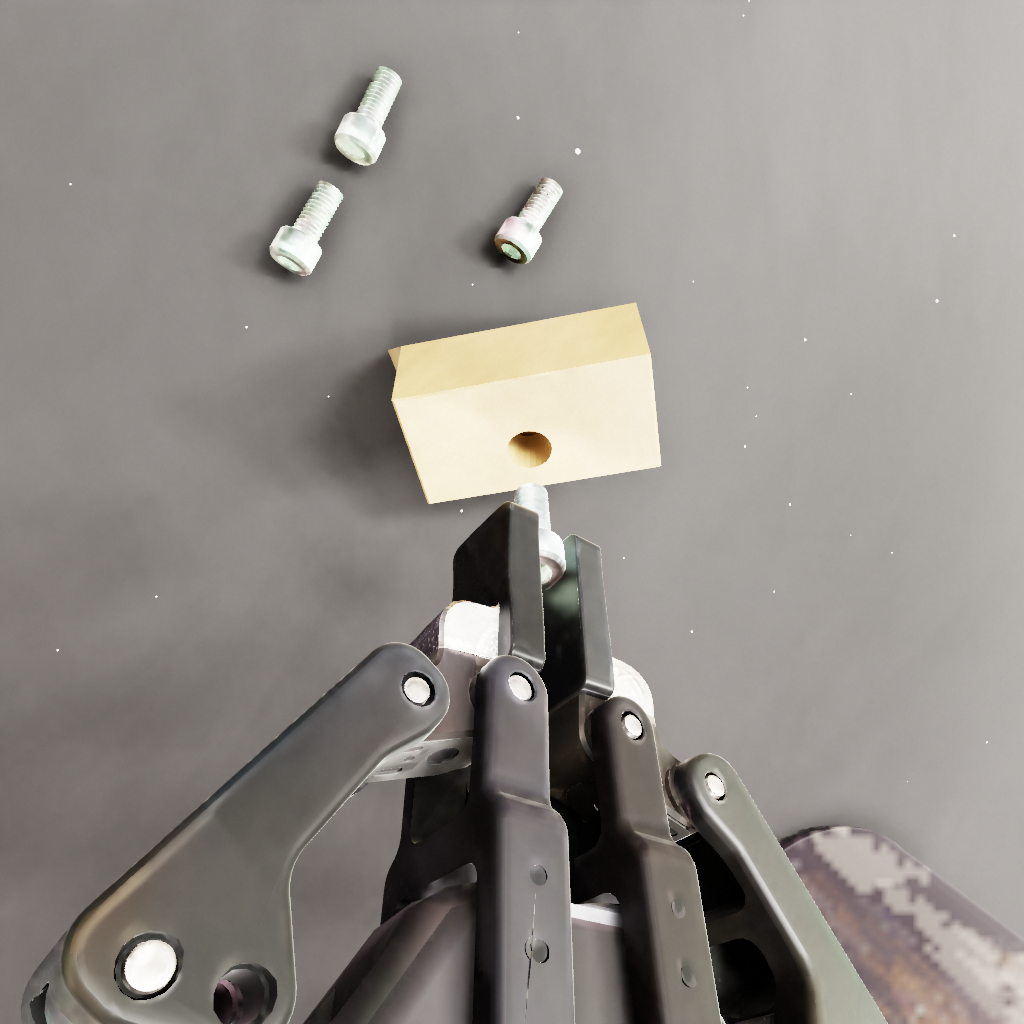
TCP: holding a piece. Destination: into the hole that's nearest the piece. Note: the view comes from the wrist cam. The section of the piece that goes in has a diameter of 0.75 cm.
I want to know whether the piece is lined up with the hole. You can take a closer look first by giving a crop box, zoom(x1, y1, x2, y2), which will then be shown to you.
zoom(440, 370, 610, 540)
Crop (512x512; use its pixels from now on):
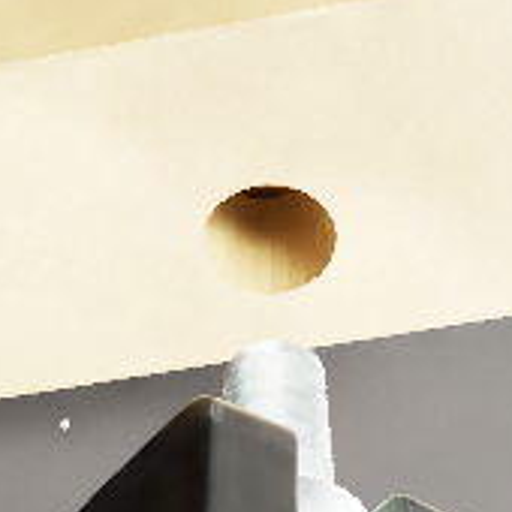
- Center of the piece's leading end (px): [274, 378]
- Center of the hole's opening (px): [269, 240]
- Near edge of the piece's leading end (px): [272, 340]
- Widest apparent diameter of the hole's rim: 137 px
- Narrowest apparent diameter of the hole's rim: 109 px
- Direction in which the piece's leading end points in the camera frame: [-0.03, -0.68, 0.74]
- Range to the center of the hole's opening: 19.8 cm
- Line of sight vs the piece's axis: 42°
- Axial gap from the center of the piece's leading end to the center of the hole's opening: 21.9 mm
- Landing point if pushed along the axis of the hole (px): [265, 206]
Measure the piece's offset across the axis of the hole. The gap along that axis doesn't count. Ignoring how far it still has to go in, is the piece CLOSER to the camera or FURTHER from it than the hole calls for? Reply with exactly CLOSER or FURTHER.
CLOSER
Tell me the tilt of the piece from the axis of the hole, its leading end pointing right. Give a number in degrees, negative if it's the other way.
-1
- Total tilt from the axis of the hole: 2°
